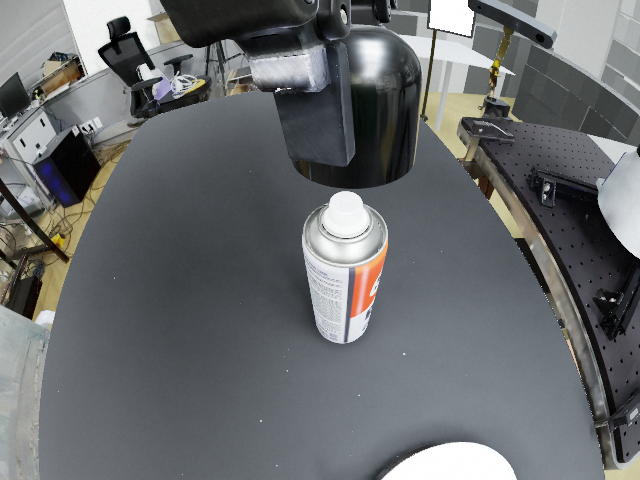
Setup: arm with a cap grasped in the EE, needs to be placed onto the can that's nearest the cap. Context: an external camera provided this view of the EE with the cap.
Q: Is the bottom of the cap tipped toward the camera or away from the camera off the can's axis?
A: toward

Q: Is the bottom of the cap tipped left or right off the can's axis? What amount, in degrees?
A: 2 degrees right

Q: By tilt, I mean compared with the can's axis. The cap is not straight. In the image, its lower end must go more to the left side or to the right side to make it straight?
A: left

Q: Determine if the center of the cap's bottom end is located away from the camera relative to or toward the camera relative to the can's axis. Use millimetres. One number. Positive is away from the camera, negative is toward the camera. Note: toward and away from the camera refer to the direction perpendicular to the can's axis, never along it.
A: -4.8

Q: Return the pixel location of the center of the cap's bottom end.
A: x=353, y=150

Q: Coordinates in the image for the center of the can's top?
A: x=346, y=201

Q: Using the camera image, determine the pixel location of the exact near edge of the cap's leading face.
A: x=352, y=189

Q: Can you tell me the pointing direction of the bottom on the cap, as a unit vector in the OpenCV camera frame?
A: [0.08, 0.65, 0.76]

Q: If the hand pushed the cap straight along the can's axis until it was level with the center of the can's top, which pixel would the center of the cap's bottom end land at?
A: x=350, y=208
